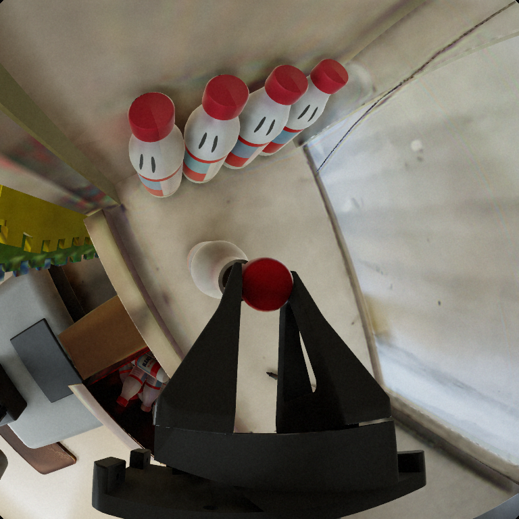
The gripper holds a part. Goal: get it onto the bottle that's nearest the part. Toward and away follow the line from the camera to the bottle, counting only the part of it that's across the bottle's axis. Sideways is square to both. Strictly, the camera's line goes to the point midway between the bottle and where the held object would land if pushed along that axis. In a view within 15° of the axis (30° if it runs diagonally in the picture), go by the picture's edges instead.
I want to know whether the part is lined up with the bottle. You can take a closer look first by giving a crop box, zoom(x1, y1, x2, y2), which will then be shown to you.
zoom(180, 190, 320, 330)
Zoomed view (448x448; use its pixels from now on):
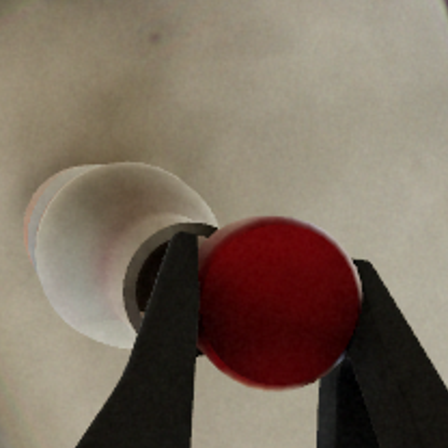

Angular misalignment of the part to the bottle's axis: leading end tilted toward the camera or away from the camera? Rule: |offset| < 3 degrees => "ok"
away

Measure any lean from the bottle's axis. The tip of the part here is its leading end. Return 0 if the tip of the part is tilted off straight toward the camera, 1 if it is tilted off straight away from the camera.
1

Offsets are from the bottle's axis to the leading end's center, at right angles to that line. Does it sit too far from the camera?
Yes.

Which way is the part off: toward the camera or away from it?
Away from the camera, 9.9 mm.

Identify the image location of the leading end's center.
(262,297)

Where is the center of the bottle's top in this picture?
(190,290)

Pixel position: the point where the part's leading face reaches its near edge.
(189,260)

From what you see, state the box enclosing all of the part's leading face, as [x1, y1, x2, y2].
[181, 216, 339, 377]

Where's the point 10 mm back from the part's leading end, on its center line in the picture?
(274,303)

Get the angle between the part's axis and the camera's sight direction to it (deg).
11 degrees

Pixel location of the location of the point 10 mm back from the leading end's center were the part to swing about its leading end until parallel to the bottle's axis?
(285,308)

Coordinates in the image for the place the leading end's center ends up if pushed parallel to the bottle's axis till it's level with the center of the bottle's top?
(255,294)
